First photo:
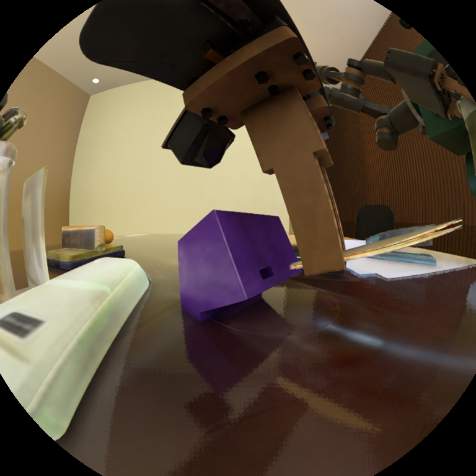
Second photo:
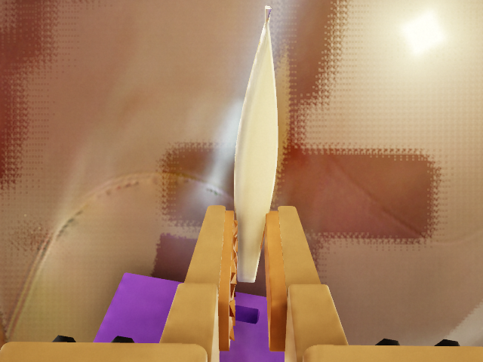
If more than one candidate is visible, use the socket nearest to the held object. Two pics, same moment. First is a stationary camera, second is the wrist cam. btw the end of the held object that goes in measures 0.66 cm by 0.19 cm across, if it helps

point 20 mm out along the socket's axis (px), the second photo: (245, 266)
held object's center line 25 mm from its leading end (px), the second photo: (252, 198)
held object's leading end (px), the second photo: (246, 280)
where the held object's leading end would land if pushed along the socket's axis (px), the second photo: (243, 309)

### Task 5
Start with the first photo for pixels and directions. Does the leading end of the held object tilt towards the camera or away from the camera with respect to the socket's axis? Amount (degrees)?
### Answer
1° towards

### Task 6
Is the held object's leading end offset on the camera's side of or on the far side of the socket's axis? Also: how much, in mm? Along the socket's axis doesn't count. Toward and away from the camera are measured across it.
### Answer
0.3 mm to the camera's side
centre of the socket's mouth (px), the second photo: (241, 313)

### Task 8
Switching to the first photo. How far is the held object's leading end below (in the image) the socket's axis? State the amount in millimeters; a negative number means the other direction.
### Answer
1.6

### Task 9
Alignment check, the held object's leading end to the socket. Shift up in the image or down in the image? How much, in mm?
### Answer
1.6 mm up
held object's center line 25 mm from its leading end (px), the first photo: (353, 253)
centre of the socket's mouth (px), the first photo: (266, 272)

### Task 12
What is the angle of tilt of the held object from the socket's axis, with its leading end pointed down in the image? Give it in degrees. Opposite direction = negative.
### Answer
-12

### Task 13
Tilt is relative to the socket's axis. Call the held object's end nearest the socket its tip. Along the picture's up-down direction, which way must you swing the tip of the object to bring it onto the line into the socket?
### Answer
Downward
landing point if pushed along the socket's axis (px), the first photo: (267, 276)
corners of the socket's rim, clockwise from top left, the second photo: (226, 303), (260, 309), (257, 324), (222, 318)

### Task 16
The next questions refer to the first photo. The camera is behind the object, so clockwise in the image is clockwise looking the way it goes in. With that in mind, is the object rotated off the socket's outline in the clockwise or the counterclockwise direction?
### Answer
It's rotated off in the counterclockwise direction.

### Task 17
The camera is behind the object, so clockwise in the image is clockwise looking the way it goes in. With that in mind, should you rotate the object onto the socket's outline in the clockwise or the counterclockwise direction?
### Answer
Rotate it in the clockwise direction.
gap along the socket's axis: 12.5 mm
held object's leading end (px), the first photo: (291, 266)
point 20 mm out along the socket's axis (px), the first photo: (306, 255)
